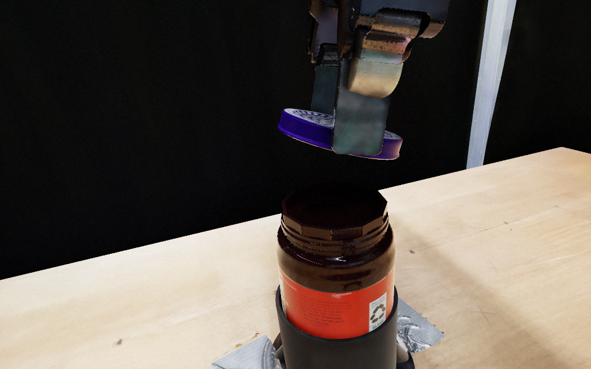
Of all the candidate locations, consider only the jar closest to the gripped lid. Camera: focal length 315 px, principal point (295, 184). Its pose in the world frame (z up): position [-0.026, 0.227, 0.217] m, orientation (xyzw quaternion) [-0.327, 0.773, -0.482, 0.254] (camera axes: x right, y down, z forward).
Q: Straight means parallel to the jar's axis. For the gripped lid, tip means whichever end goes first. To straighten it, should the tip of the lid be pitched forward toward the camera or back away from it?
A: The tip should be pitched back away from the camera.
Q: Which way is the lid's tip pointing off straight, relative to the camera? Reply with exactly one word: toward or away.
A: toward
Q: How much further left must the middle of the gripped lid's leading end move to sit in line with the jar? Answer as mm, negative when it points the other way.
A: +3
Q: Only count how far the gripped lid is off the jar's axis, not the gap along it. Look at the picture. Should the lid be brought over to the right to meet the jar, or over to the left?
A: left
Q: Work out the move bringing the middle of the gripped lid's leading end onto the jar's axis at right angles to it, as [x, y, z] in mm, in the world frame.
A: [-2.0, 7.0, 0.0]
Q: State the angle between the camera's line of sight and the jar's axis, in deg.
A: 62.4°
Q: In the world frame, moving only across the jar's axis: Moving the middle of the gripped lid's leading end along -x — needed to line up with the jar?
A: yes
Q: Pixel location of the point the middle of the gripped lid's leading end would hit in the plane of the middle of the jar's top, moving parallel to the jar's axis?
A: (338, 196)
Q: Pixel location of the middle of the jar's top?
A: (333, 201)
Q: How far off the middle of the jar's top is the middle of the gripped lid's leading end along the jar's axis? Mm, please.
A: 34 mm
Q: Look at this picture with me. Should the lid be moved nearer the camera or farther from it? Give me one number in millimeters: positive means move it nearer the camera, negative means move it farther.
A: +7 mm
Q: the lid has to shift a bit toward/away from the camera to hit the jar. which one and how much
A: toward, 7 mm
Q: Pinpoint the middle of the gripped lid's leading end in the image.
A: (337, 140)
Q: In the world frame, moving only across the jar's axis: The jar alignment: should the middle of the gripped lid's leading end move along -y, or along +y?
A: +y
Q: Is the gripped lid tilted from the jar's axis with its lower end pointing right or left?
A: left
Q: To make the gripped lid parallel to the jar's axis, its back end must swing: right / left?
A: left
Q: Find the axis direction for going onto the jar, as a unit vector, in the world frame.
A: [0.00, 0.00, -1.00]
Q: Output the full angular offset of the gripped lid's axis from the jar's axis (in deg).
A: 17.7°
